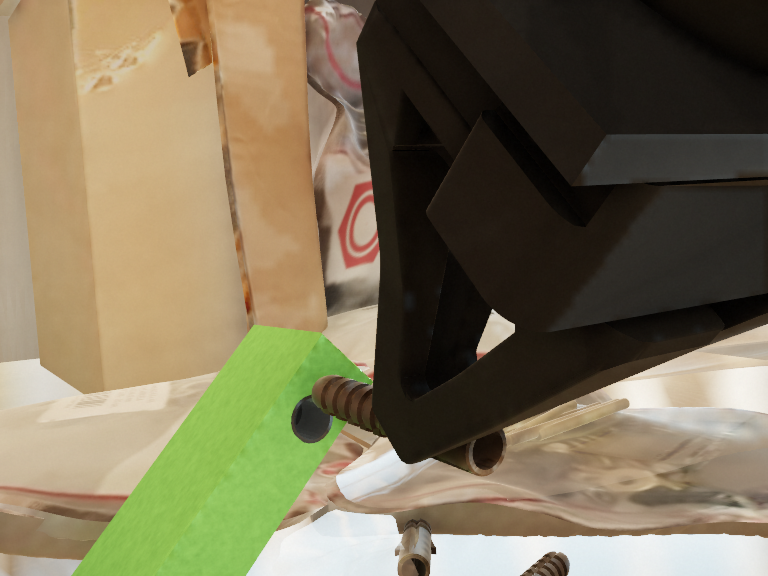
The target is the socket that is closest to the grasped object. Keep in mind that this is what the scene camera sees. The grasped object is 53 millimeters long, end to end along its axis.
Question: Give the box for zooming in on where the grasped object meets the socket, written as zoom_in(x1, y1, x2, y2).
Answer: zoom_in(260, 300, 450, 490)
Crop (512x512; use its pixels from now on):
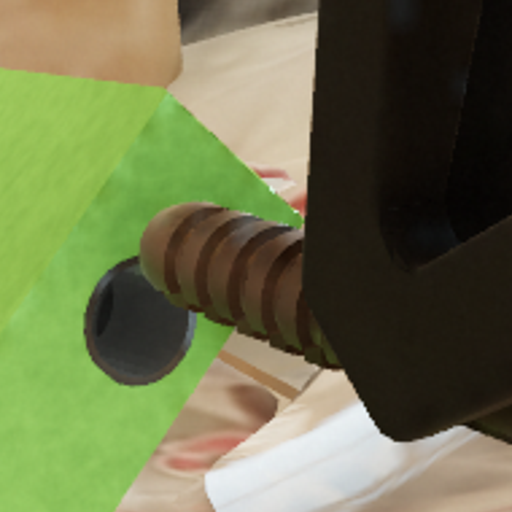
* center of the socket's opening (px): [141, 320]

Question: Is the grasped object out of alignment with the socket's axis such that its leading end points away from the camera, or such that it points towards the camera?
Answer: towards
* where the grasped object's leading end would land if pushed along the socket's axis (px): [90, 229]

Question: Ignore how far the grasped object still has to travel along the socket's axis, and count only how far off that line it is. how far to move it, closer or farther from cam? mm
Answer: farther, 7 mm

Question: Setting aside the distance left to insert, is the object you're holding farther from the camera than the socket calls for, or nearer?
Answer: Nearer
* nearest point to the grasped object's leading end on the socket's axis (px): [225, 342]

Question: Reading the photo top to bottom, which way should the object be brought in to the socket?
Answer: Toward the bottom

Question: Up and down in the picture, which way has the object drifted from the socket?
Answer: Up
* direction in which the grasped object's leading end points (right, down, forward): [-0.60, -0.11, 0.79]

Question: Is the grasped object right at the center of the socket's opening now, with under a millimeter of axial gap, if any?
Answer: no
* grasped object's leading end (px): [173, 247]
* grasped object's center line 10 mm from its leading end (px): [243, 271]
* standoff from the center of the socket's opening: 14 mm
